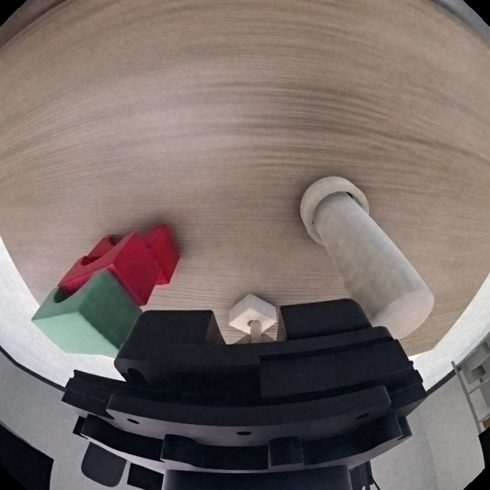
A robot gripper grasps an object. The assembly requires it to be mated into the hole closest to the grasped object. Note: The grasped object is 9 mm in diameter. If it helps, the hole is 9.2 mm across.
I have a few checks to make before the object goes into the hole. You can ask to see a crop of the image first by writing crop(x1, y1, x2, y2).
crop(220, 280, 320, 380)
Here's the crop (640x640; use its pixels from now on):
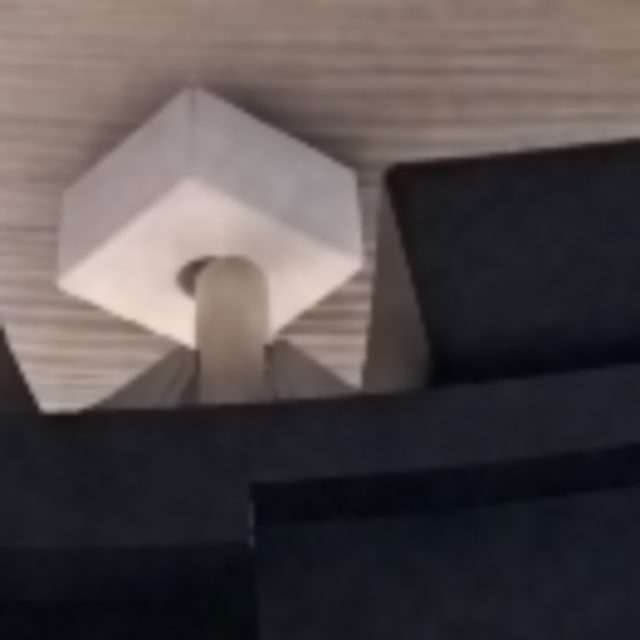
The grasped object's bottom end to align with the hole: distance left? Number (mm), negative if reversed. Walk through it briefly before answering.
Leading end at (231, 286), hole at (213, 281)
Gap along the axis ≈ 4.9 mm
Pushed straight in, it lands at (231, 255)
Its miss has a component of 17.7 px right
Scale that way ≈ 7.78 px/mm
Offset = 17.7 / 7.78 = 2.3 mm
=> 2.3
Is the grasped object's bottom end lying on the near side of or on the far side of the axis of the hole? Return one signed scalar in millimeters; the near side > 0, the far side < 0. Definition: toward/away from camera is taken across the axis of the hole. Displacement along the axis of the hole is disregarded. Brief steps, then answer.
Leading end at (231, 286), hole at (213, 281)
Gap along the axis ≈ 4.9 mm
Pushed straight in, it lands at (231, 255)
Its miss has a component of 25.8 px to the near side
Scale that way ≈ 4.65 px/mm
Offset = 25.8 / 4.65 = 5.5 mm
=> 5.5
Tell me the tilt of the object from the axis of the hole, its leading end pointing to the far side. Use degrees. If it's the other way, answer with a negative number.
28
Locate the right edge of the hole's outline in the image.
(250, 281)
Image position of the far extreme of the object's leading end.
(231, 318)
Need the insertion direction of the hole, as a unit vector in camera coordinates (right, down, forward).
[0.02, -0.55, 0.84]
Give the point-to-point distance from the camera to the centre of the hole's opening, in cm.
19.1 cm
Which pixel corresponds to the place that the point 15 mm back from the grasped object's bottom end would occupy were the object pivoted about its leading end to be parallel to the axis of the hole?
(233, 386)
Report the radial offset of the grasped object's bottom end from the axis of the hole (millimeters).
6.0
